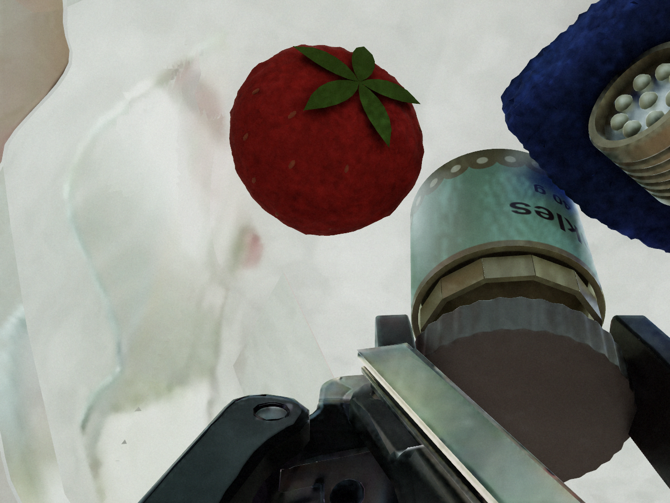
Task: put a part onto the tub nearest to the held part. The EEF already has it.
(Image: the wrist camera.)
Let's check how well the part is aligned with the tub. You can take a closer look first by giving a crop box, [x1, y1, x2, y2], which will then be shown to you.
[290, 123, 670, 503]
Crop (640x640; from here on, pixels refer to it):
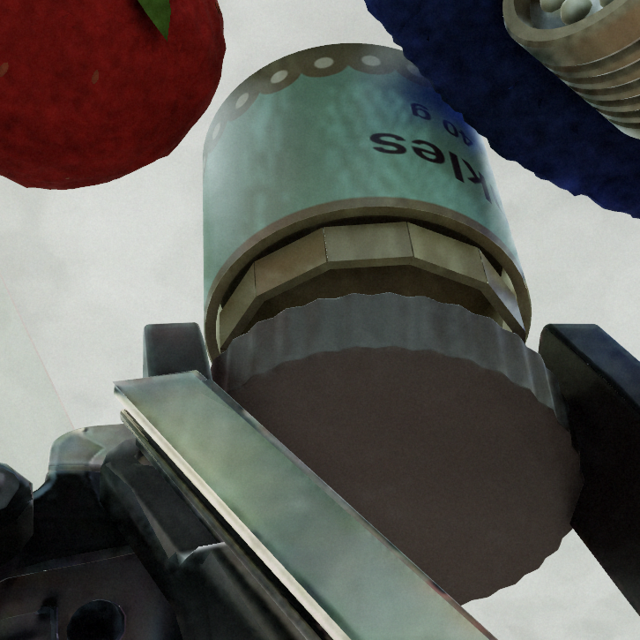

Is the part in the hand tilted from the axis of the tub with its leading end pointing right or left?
Right

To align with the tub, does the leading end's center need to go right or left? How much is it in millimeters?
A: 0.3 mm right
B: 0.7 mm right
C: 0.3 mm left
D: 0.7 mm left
B

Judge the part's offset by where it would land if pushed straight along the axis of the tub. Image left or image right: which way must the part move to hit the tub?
Image right

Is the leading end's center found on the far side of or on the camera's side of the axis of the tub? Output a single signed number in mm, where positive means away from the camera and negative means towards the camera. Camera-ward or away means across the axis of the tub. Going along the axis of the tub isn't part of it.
-2.0

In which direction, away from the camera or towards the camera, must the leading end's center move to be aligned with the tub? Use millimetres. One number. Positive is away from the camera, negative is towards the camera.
2.0

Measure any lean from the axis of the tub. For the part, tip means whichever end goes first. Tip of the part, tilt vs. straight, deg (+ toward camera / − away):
-5.2°

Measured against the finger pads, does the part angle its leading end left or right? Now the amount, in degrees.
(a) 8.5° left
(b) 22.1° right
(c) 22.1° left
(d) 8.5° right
d
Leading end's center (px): (374, 436)
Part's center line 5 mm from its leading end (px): (376, 464)
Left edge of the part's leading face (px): (192, 446)
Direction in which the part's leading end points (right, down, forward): [0.15, -0.58, 0.80]
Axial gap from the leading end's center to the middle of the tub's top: 13.6 mm
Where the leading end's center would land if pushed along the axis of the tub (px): (363, 360)
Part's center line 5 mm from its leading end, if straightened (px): (378, 466)
